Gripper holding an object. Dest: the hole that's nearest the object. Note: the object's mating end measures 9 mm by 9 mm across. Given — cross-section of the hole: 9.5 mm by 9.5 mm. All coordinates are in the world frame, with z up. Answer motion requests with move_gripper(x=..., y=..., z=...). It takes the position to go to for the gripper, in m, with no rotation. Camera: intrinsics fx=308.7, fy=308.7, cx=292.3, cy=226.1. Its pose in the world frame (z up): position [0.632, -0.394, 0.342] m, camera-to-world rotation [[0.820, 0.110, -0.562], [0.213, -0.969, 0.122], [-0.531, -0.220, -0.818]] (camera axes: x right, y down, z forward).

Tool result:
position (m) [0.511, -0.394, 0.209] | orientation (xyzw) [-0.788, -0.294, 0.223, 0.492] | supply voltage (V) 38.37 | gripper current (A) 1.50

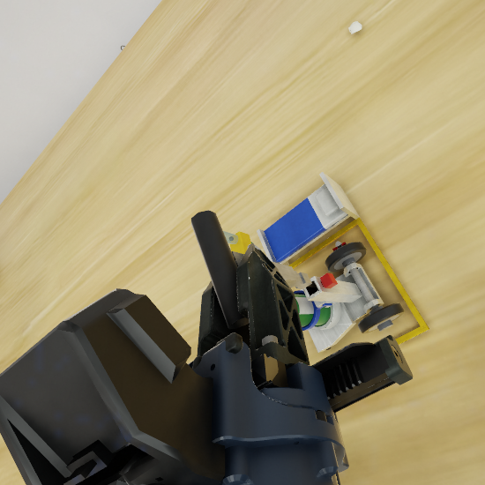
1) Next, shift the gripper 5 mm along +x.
move_gripper(x=0.516, y=-0.394, z=0.209)
